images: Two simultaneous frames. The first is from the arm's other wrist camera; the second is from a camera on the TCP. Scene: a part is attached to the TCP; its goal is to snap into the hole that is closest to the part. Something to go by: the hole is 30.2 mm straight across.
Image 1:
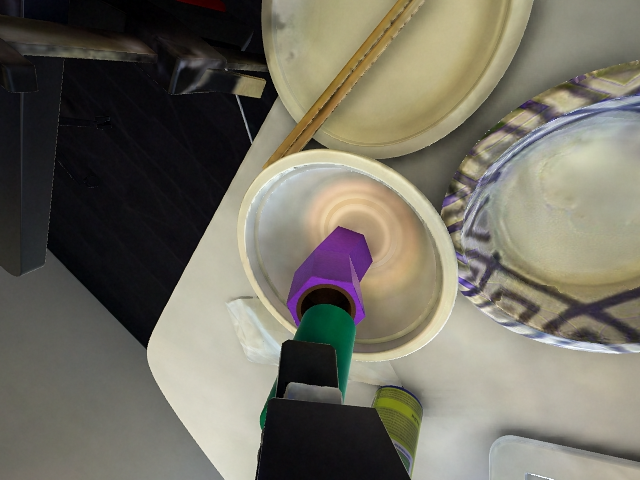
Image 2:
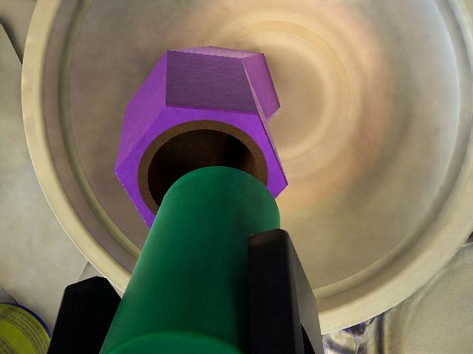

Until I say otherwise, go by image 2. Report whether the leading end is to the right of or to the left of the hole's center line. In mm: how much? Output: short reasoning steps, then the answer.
Leading end at (219,220), hole at (203,179)
Gap along the axis ≈ 19.9 mm
Pushed straight in, it lands at (214,179)
Its miss has a component of 11.2 px right
Scale that way ≈ 3.66 px/mm
Offset = 11.2 / 3.66 = 3.1 mm
=> 3.1 mm right

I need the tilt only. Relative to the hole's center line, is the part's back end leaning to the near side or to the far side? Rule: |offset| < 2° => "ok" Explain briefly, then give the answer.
If it were straight, the part would be seen about 35° from end-on
It's seen about 29° from end-on
Its back end leans 35 - 29 = 6° to the near side, so its leading end points to the far side
=> near side
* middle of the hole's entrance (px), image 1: (325,310)
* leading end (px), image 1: (328,326)
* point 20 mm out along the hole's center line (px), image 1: (325,330)
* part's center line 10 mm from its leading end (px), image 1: (324,339)
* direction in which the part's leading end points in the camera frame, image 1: [0.21, -0.39, 0.90]
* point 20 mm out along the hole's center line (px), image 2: (207,220)
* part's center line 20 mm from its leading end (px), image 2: (211,265)
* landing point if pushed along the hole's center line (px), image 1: (328,306)
